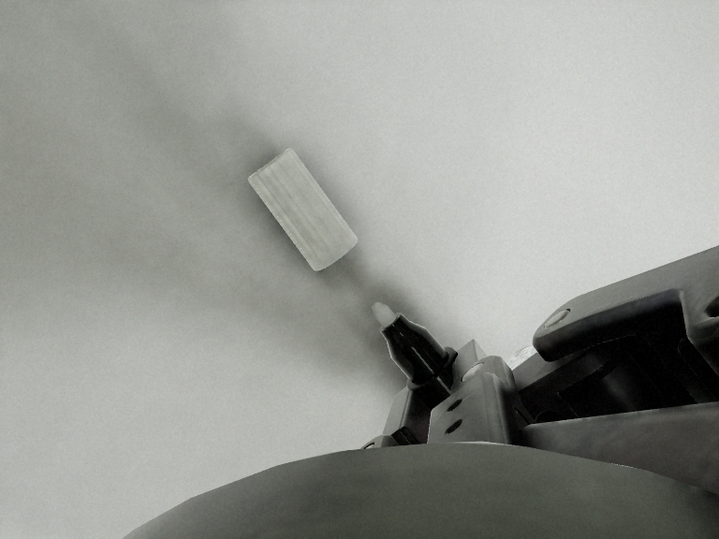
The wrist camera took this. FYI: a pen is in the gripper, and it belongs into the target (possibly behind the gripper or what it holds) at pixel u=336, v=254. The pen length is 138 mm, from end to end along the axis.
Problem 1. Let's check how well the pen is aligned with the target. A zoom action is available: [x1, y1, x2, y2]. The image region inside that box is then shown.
[230, 140, 480, 390]
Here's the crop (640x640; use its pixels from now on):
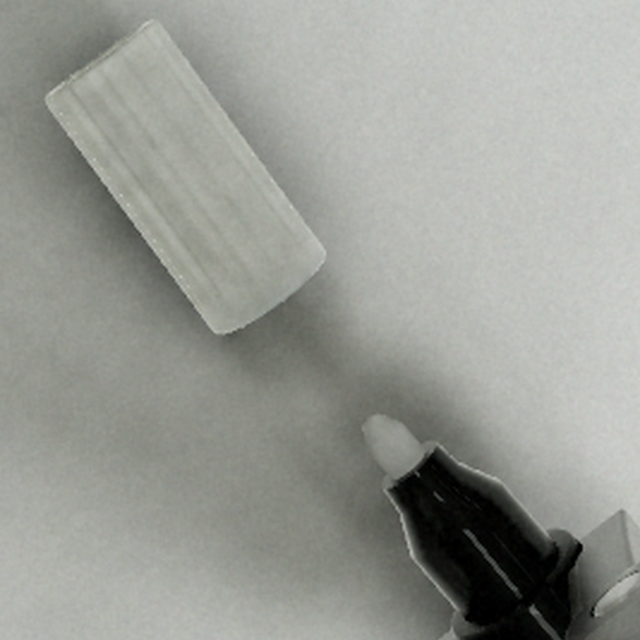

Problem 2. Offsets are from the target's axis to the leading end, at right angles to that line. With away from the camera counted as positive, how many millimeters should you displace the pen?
9.9 mm

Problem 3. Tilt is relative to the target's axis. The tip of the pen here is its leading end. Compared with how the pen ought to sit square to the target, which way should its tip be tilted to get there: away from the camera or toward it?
Toward it

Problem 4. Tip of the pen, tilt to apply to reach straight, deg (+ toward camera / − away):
3°
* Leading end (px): (367, 417)
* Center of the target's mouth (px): (271, 293)
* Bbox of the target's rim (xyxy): [222, 256, 319, 330]
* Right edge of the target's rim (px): (320, 257)
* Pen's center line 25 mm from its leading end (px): (535, 610)
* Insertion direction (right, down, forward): [-0.57, -0.79, -0.23]
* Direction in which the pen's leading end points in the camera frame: [-0.64, -0.74, -0.18]
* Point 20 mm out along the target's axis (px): (388, 453)

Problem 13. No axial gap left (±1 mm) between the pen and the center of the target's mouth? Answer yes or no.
No
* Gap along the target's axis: 12.8 mm
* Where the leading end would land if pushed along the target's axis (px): (287, 307)
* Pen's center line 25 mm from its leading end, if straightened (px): (515, 619)
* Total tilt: 6 deg
